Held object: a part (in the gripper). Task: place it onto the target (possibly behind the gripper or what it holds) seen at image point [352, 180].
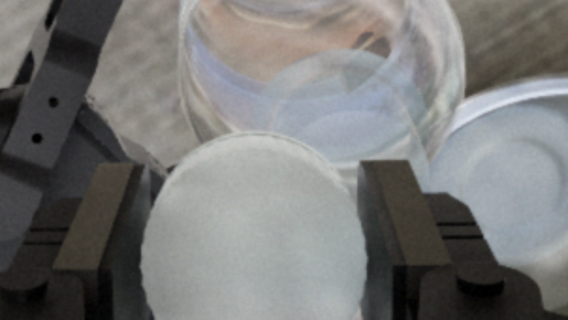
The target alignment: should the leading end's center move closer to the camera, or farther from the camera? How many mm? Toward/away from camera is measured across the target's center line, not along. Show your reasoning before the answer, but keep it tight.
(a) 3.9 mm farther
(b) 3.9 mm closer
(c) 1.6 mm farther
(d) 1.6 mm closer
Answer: Leading end at (254, 237), target at (352, 180)
Gap along the axis ≈ 17.1 mm
Pushed straight on, it lands at (248, 179)
Its miss has a component of 21.5 px closer to the camera
Scale that way ≈ 5.54 px/mm
Offset = 21.5 / 5.54 = 3.9 mm
=> a
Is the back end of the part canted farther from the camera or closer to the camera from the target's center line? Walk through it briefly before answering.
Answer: If it were straight, the part would be seen about 32° from end-on
It's seen about 12° from end-on
Its back end leans 32 - 12 = 20° closer to the camera, so its leading end points farther from the camera
=> closer
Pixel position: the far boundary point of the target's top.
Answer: (365, 246)
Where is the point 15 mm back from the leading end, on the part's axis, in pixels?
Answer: (252, 262)
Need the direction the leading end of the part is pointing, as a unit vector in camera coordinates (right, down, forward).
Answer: [0.02, 0.02, 1.00]
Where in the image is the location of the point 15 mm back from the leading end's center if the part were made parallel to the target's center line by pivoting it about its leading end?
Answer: (261, 299)
